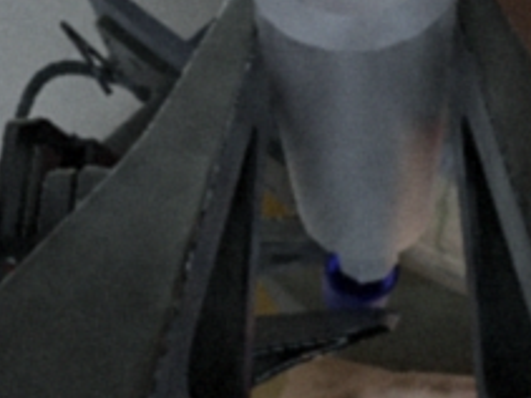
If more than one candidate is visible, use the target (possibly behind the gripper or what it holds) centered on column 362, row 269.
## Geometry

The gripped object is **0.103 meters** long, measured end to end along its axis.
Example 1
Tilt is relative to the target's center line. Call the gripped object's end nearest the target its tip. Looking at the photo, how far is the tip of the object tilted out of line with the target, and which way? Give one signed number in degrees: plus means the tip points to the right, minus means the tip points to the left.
7°
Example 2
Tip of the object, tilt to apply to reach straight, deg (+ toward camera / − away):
-2°
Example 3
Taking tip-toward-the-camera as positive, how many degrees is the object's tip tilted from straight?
2 degrees
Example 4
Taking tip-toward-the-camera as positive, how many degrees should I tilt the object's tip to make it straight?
-2 degrees
